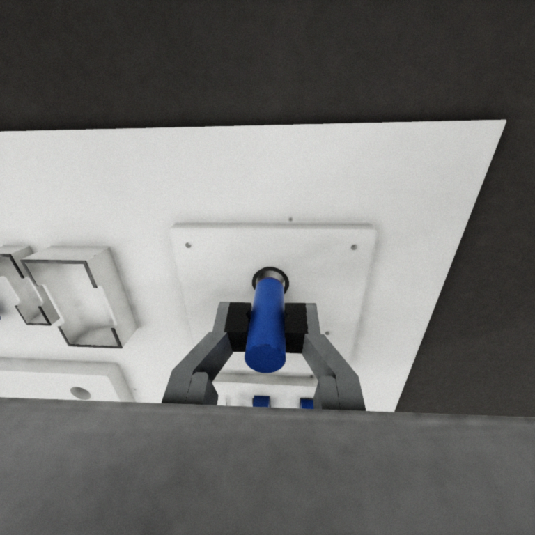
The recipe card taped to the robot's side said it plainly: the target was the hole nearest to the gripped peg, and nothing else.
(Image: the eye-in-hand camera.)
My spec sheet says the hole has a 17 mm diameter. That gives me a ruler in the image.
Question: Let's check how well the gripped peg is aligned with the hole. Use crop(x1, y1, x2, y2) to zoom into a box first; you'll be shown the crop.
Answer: crop(200, 220, 360, 380)
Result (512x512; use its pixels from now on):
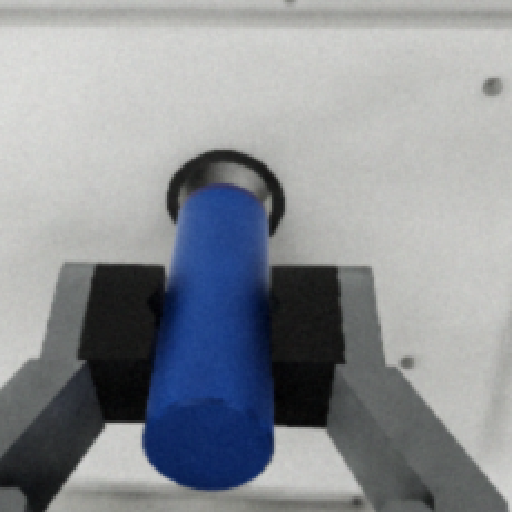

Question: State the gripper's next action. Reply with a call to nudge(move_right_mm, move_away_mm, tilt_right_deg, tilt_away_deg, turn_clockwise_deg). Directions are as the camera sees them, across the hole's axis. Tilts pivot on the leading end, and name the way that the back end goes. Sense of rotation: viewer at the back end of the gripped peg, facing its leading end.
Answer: nudge(0.0, 0.1, -1, 0, 0)
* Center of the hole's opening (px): [225, 202]
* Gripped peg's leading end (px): [223, 220]
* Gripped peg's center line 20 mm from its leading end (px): [217, 292]
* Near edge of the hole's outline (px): [229, 162]
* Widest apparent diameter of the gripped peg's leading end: 90 px
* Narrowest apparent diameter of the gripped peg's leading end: 76 px
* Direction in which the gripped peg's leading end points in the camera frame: [0.05, -0.48, 0.88]
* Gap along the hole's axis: 6.0 mm
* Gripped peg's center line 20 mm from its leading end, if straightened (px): [215, 292]
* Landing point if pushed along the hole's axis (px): [225, 202]
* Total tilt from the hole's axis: 1°
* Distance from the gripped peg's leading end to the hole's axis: 0.1 mm
